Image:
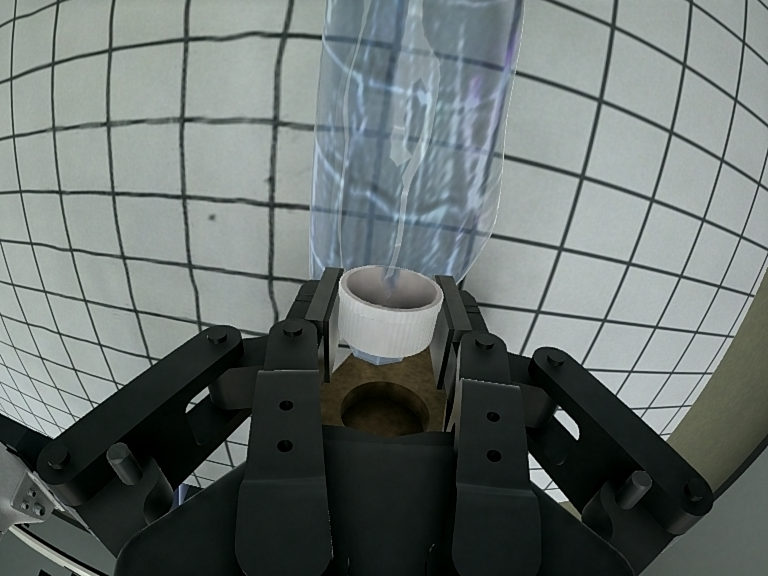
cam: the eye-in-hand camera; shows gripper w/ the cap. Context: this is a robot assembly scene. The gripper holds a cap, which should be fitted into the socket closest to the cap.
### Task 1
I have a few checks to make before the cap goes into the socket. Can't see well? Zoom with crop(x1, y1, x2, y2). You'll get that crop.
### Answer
crop(230, 230, 510, 510)
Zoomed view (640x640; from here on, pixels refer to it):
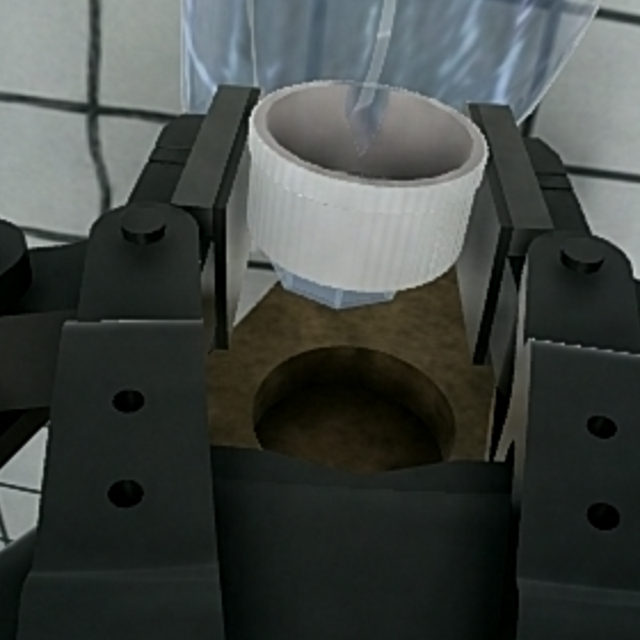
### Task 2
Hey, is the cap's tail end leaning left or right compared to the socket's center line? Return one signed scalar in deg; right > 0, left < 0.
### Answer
-1
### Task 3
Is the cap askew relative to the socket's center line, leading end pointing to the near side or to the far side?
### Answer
Near side
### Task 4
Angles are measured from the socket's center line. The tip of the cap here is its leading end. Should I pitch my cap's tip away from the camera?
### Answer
Yes.
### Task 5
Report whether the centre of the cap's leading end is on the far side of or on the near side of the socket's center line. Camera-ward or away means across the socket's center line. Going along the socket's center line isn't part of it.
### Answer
Far side
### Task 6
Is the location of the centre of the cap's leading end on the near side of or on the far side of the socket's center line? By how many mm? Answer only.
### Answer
9.5 mm to the far side
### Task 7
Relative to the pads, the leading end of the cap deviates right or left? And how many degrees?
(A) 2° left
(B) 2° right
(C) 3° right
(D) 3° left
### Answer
D
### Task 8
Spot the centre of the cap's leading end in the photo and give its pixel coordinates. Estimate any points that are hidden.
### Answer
(354, 231)
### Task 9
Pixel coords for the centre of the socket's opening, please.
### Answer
(355, 417)
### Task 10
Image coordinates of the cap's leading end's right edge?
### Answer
(460, 249)
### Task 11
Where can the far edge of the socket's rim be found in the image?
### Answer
(366, 348)
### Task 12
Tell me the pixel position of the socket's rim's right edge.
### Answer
(456, 434)
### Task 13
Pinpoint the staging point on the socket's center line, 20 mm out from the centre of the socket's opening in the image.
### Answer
(374, 325)
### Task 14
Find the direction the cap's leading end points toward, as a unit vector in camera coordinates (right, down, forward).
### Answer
[-0.13, 0.89, 0.43]
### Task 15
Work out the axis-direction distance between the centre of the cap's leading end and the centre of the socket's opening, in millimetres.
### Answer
28.5
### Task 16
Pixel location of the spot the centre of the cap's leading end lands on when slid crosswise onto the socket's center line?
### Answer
(384, 279)
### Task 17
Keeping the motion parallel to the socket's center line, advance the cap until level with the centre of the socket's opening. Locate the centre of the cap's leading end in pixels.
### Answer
(330, 368)
